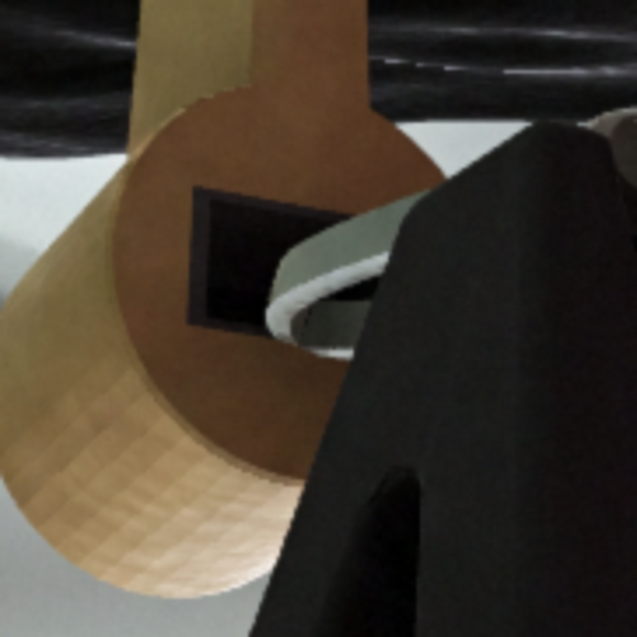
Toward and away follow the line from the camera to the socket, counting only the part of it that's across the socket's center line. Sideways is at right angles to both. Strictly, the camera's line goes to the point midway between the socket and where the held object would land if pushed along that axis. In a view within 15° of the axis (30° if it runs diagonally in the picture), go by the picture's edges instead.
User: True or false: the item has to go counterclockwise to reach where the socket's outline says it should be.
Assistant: True.
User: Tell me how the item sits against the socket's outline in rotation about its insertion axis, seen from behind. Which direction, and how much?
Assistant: Clockwise, 12 degrees
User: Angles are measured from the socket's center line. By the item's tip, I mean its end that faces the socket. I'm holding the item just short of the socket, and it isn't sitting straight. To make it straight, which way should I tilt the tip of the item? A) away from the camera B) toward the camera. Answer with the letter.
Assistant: B
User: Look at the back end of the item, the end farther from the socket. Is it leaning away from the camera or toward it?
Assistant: Toward it
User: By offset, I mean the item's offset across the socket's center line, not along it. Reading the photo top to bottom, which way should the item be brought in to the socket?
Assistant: Toward the top
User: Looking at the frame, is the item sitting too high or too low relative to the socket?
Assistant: Too low
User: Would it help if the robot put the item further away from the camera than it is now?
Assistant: Yes
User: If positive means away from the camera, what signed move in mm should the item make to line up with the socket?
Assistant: +5.9 mm
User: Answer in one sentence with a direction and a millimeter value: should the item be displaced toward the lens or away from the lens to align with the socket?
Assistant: It should be displaced 5.9 mm away from the lens.
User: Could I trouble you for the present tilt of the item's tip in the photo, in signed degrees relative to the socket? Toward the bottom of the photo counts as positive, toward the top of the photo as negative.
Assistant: -6°
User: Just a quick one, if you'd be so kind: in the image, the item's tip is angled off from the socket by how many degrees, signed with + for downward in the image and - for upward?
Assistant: -6°
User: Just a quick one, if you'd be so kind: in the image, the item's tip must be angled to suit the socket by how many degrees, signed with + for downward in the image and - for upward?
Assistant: +6°
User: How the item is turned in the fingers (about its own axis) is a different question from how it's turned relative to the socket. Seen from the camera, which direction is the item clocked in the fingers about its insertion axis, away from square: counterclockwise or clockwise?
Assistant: clockwise
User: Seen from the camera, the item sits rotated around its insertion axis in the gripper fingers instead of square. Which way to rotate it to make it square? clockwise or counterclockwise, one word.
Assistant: counterclockwise
